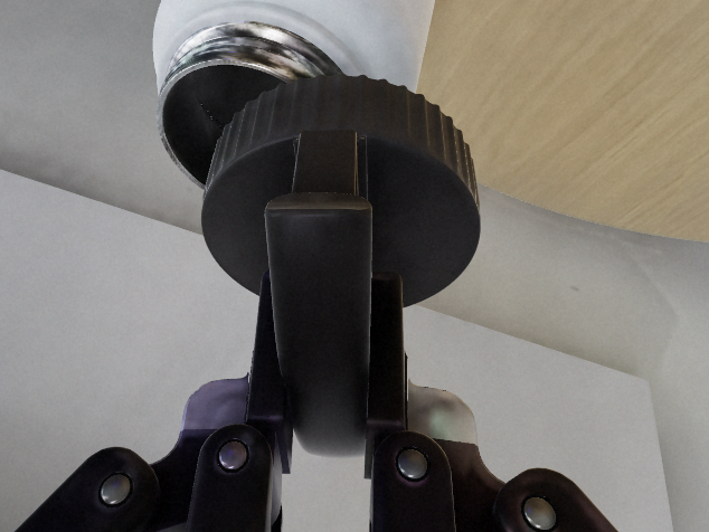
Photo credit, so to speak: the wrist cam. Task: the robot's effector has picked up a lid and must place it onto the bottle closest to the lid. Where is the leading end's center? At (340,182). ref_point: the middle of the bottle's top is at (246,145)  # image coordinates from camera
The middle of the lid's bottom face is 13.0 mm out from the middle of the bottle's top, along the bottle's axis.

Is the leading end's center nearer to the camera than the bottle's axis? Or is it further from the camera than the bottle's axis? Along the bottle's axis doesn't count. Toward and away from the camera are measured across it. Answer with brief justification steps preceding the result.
Leading end at (340,182), bottle at (246,145)
Gap along the axis ≈ 13.0 mm
Pushed straight on, it lands at (349,151)
Its miss has a component of 32.8 px nearer to the camera
Scale that way ≈ 2.55 px/mm
Offset = 32.8 / 2.55 = 12.9 mm
Final answer: nearer
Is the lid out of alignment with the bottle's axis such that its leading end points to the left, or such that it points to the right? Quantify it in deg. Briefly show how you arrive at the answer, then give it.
Leading end at (340,182)
50 mm back along its center line: (331,346)
If it were straight, that would be at (292,339)
The difference has a component of 38.4 px to the right
At about 4.69 px/mm, that's 38.4 / 4.69 = 8.2 mm
Its rear end leans asin(8.2 / 50) = 9° that way, so its leading end points to the left
Final answer: left, 9°
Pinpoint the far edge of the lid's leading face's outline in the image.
(303,257)
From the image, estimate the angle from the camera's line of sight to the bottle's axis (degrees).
44°
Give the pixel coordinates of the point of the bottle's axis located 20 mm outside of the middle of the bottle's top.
(224,191)
